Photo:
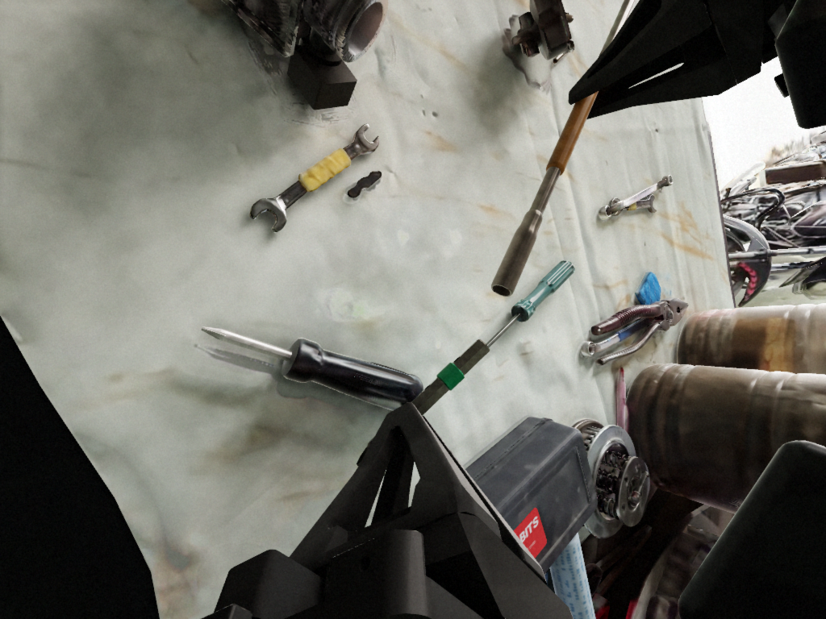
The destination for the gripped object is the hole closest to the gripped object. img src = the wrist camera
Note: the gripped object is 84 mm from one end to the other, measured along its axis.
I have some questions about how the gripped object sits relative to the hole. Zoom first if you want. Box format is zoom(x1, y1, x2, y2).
zoom(410, 270, 570, 430)
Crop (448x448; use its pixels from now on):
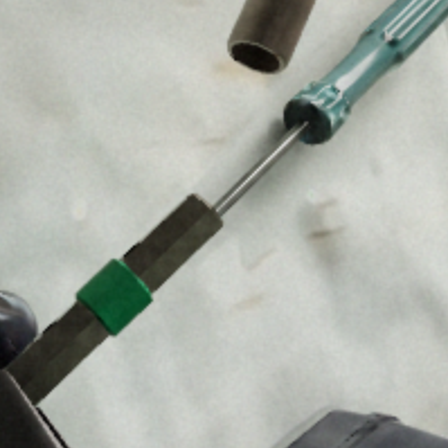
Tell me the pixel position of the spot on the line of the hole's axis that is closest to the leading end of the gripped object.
(191, 201)
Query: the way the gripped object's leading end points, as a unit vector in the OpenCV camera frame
[0.74, -0.66, 0.15]
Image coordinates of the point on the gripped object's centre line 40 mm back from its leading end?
(45, 362)
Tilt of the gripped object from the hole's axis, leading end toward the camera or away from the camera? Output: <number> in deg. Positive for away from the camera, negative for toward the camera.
-4
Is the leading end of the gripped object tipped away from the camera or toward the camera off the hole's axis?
Toward
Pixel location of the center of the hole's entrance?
(255, 57)
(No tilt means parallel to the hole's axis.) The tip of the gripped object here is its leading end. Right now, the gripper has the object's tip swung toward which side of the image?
Right
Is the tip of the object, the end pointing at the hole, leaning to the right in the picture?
Yes
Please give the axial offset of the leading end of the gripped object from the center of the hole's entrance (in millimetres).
31.5 mm
